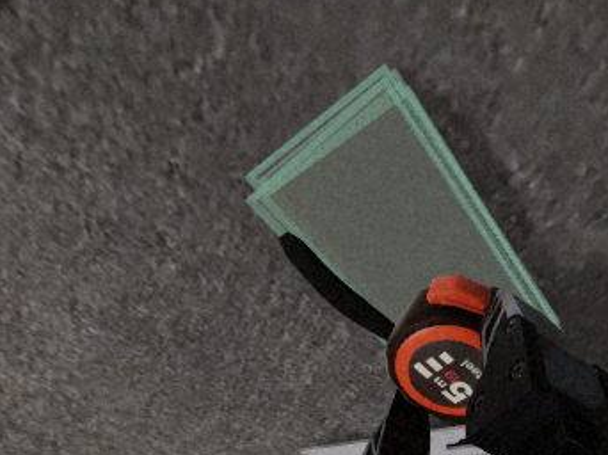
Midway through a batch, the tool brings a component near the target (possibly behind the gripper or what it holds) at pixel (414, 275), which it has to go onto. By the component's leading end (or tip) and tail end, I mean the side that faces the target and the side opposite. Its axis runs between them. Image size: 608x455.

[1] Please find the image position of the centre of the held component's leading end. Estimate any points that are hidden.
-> [402, 309]

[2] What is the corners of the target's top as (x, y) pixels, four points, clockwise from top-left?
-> [239, 196], [386, 76], [556, 338], [431, 393]

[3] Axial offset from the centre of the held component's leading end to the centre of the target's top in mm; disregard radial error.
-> 13 mm

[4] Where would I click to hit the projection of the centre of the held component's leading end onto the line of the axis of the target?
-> [411, 288]

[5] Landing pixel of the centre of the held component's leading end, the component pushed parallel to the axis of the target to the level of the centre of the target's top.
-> [406, 295]

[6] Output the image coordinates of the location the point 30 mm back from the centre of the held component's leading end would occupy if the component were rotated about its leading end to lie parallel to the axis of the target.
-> [393, 348]

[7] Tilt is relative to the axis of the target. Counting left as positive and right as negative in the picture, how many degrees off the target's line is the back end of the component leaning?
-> 7.0°

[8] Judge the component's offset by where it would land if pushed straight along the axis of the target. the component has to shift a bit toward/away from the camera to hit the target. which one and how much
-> toward, 14 mm

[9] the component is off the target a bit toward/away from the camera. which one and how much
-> away, 14 mm

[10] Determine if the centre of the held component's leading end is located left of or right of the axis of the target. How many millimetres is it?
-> left, 2 mm

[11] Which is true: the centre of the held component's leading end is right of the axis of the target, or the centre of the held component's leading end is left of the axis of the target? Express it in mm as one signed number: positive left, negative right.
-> 2
